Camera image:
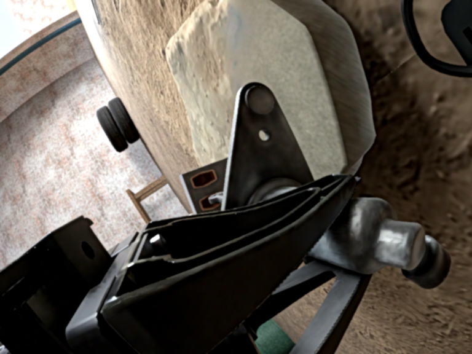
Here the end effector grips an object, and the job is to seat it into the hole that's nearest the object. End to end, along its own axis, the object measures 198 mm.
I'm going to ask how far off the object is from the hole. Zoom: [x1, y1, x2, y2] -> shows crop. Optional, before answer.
[160, 140, 260, 240]
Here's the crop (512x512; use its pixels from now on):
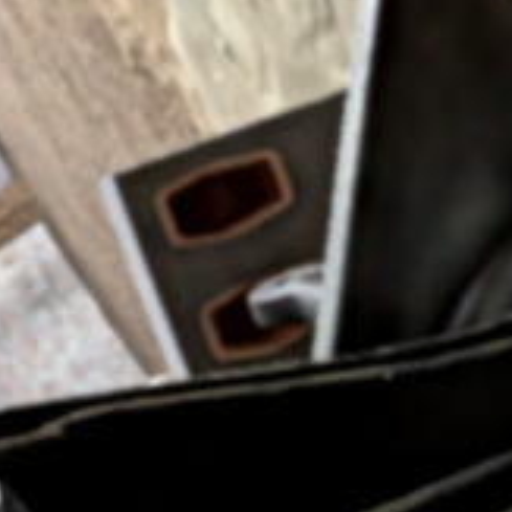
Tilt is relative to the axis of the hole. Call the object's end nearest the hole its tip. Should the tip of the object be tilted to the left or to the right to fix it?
The tip should be tilted to the right.
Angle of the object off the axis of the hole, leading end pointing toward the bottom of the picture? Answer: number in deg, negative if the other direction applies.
-1
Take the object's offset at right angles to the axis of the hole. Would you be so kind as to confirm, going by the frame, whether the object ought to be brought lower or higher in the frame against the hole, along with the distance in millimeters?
Lower, 5.4 mm
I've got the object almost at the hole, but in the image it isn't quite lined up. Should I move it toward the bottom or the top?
bottom
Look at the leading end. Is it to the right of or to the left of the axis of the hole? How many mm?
left, 2.0 mm
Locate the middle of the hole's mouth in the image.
(268, 313)
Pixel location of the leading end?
(285, 290)
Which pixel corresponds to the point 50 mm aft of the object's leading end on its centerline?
(385, 306)
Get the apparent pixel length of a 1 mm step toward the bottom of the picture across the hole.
4.8
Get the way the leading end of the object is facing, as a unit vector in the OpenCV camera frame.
[-0.38, 0.03, 0.92]
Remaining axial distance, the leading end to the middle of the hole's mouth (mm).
Can't tell exactly when looking along the axis: probably 16 to 42 mm. A look from the side would help.
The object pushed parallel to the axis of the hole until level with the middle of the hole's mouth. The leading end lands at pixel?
(259, 287)
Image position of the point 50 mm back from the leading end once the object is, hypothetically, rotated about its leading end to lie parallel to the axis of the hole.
(366, 299)
